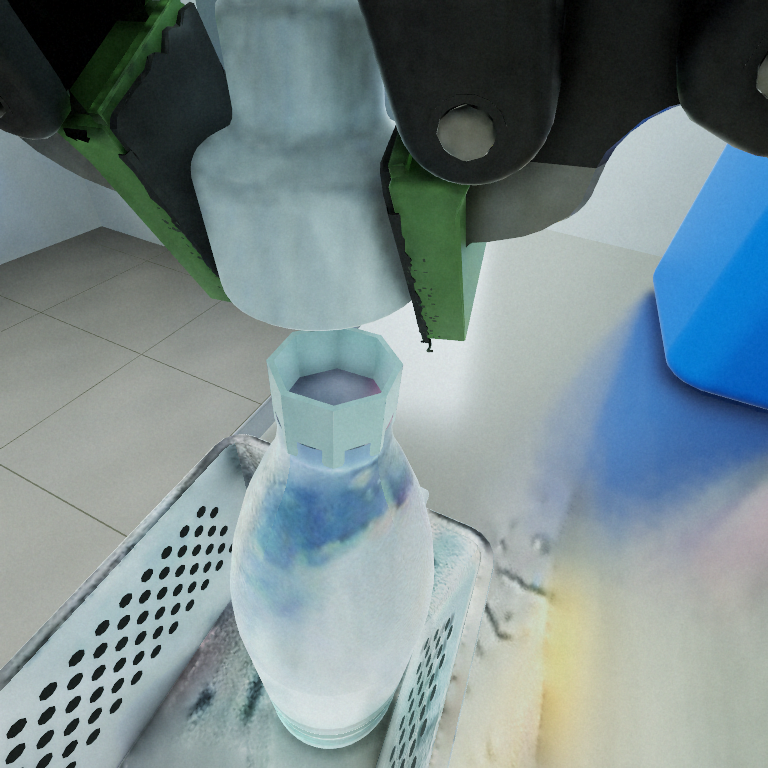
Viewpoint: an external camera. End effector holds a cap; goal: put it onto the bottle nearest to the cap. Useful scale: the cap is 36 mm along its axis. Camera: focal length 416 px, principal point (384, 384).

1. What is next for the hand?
Swing the cap's top 5° right, pivoting on its lower end. Shift the cap 1.5 mm right and 2.8 mm away from the camera. Then guide it straight on.
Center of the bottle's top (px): (335, 361)
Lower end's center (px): (327, 274)
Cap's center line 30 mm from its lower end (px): (305, 57)
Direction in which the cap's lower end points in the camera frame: [-0.01, 0.71, 0.71]
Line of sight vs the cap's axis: 60°
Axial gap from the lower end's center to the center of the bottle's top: 22.4 mm
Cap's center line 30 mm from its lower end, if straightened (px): (324, 57)
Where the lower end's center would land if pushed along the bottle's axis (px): (328, 370)
